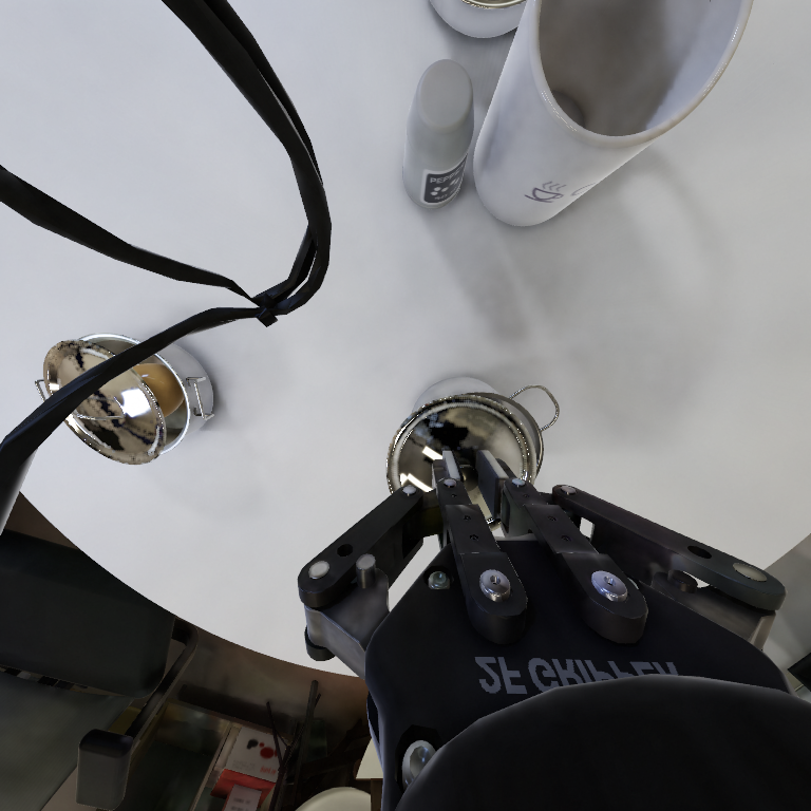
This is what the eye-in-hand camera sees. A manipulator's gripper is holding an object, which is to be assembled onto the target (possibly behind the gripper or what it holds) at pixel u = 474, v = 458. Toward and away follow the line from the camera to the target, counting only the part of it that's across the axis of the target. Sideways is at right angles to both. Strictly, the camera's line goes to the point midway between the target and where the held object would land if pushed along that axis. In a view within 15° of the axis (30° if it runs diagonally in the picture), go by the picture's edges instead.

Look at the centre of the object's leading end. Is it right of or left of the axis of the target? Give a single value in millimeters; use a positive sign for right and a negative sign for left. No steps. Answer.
-12
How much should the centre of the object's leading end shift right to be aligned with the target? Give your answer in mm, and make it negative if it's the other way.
+12
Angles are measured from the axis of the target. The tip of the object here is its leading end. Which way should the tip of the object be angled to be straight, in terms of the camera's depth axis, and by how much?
Toward the camera, 7.9°
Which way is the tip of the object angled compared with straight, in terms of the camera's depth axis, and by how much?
Away from the camera, 7.9°
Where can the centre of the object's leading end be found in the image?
[459, 468]
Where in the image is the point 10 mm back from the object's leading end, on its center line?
[462, 474]
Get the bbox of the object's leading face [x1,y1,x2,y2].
[395, 404, 523, 527]
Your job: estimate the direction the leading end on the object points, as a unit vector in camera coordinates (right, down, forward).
[0.01, -0.14, 0.99]
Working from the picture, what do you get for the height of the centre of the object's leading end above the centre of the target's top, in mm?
10
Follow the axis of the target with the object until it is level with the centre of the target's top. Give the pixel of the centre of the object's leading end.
[457, 460]
